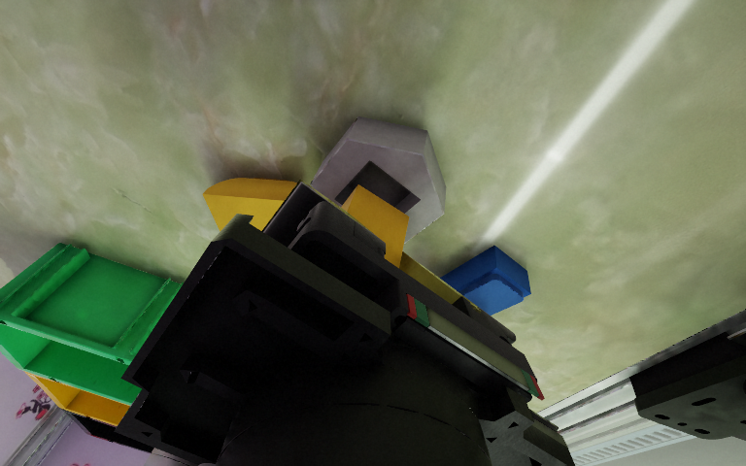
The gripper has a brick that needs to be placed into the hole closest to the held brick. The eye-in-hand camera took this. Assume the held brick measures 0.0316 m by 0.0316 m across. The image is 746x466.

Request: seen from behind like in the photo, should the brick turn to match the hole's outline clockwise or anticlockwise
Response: clockwise
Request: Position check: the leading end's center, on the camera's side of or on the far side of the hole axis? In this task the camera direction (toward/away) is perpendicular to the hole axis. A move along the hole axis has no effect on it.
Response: far side
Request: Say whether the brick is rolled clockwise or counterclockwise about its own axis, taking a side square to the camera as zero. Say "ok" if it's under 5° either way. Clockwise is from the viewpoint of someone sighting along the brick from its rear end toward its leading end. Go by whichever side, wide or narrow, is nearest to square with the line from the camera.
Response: clockwise
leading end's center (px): (368, 218)
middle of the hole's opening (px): (376, 199)
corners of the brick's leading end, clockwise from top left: (358, 184), (409, 216), (377, 248), (330, 220)
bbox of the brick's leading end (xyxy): [330, 184, 409, 248]
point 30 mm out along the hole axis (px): (363, 238)
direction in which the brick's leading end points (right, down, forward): [0.20, -0.66, 0.72]
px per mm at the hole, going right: 1.9
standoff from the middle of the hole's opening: 3 mm
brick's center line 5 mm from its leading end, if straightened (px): (366, 224)
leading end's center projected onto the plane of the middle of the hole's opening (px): (369, 215)
